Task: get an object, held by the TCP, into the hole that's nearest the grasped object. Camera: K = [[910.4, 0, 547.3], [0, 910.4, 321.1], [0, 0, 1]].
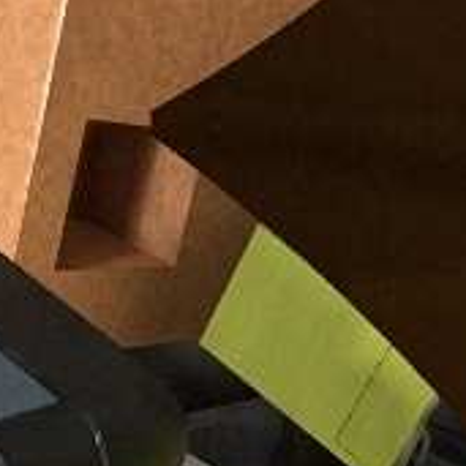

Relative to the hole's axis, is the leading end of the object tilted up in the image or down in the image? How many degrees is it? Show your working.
Leading end at [272, 278]
30 mm back along its center line: [375, 358]
If it were straight, that would be at [382, 332]
The difference has a component of 27.5 px down in the image
At about 4.77 px/mm, that's 27.5 / 4.77 = 5.8 mm
Its rear end leans asin(5.8 / 30) = 11° that way, so its leading end points up in the image
Answer: Up, 11°

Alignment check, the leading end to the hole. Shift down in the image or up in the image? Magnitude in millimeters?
Up, 2.5 mm

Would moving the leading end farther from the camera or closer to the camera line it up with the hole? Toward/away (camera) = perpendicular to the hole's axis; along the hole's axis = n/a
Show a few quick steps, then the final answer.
Leading end at [272, 278], hole at [134, 199]
Gap along the axis ≈ 26.3 mm
Pushed straight in, it lands at [185, 236]
Its miss has a component of 61.9 px farther from the camera
Scale that way ≈ 3.35 px/mm
Offset = 61.9 / 3.35 = 18.5 mm
Answer: Closer

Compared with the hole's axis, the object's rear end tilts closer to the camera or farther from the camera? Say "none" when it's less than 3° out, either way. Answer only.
Farther

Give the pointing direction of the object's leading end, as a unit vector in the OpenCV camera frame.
[-0.79, -0.58, 0.21]
